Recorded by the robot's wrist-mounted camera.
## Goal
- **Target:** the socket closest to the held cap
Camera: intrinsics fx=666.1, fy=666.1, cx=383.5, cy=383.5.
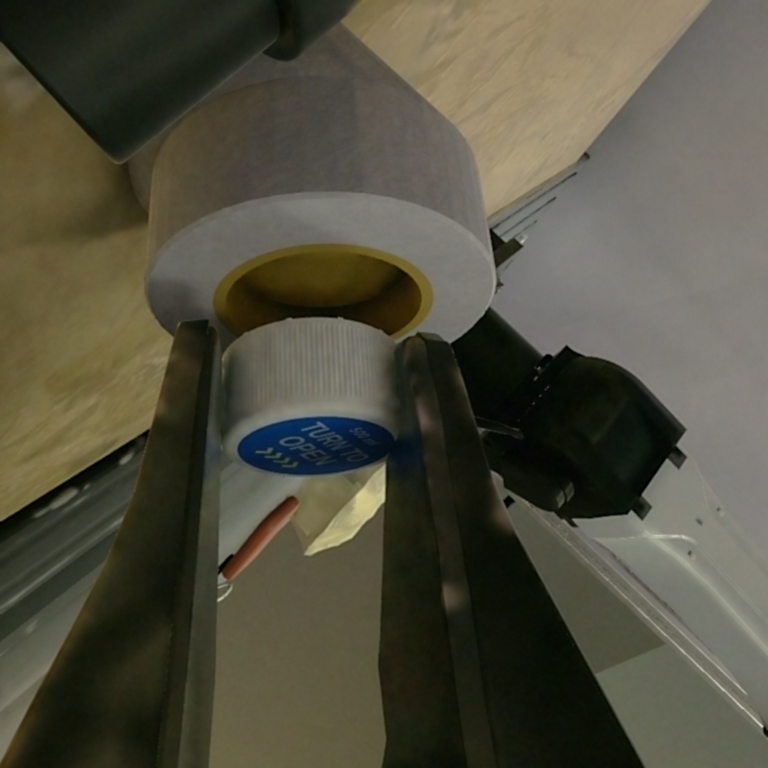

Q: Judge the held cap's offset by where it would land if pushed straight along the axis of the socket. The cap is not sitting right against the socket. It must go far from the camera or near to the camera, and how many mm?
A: Near to the camera, by 8.5 mm.

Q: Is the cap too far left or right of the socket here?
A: left

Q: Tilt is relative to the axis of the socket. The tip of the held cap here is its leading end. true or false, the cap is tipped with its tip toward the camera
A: false

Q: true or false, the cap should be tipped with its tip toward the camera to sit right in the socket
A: true

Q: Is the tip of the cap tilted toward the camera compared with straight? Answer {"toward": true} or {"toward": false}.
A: {"toward": false}
